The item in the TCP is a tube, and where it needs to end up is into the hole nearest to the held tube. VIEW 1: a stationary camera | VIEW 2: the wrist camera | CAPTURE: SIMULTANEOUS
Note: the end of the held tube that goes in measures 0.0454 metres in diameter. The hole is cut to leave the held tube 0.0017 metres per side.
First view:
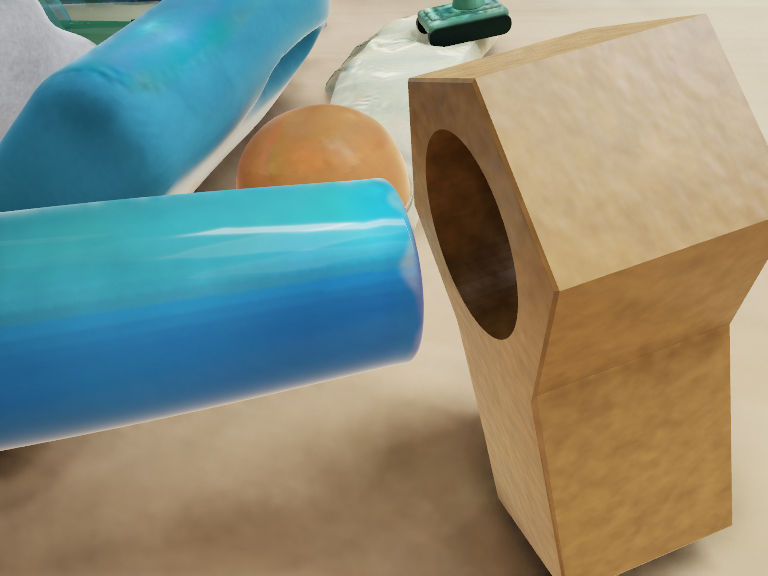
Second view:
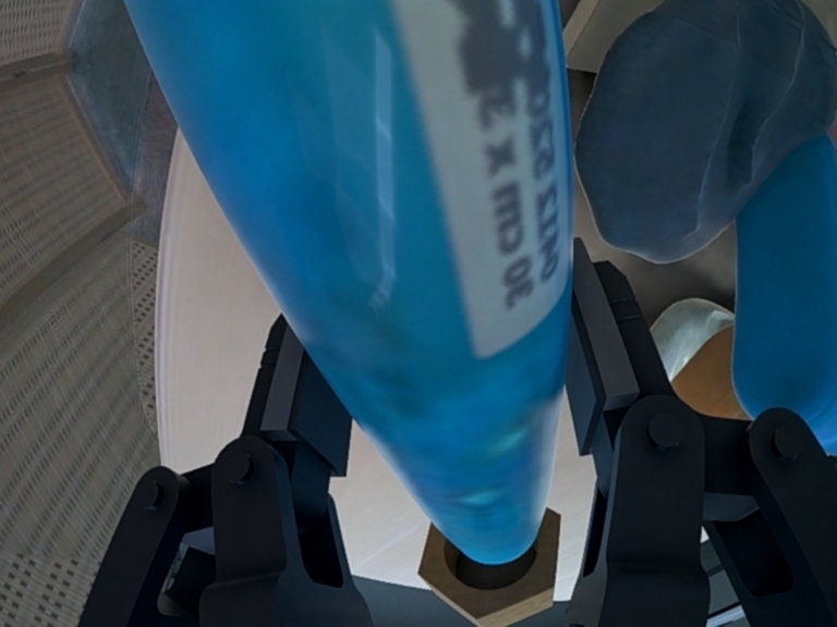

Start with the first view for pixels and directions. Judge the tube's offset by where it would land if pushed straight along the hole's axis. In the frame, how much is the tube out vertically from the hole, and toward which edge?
2 mm, toward the bottom edge
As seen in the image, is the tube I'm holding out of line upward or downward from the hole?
downward
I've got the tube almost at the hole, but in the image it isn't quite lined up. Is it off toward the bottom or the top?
bottom
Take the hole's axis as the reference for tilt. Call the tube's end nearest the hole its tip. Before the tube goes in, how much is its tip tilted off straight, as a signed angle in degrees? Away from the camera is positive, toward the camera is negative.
+5°
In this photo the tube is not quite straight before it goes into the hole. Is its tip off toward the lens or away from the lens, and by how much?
Away from the lens, 5°
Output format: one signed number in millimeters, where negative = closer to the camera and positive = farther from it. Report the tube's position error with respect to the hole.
7
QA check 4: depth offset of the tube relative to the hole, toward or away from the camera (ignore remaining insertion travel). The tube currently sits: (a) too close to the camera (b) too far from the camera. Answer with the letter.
b
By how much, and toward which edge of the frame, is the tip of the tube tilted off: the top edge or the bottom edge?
9° toward the bottom edge
